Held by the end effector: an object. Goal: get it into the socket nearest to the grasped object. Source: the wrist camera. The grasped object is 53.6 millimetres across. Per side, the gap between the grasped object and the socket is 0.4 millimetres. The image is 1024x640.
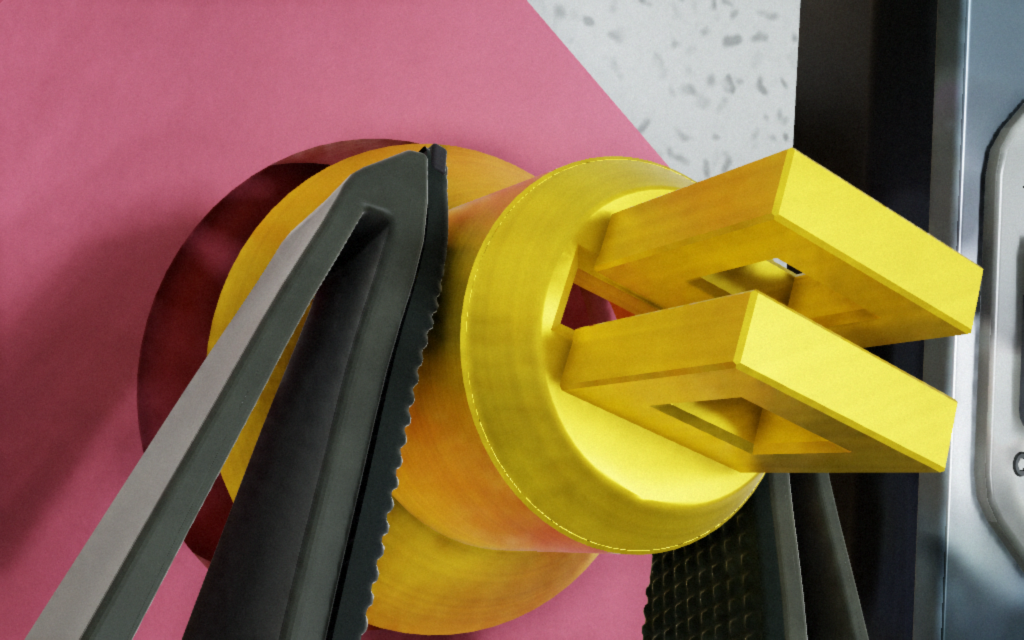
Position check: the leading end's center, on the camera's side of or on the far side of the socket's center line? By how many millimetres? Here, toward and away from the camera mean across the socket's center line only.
Far side, 5.1 mm
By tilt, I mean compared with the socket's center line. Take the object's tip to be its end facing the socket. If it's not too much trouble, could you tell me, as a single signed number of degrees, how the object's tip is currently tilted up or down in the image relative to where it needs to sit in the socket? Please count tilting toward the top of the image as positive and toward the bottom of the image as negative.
-8°
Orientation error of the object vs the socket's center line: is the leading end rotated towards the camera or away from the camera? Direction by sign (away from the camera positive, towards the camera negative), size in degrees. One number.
+2
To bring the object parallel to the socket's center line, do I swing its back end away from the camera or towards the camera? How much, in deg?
Away, 2°
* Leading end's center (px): (451, 382)
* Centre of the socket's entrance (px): (391, 384)
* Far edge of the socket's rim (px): (591, 417)
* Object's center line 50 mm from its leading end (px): (757, 331)
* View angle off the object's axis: 26°
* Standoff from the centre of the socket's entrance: 4.5 mm
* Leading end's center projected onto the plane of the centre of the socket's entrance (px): (433, 380)
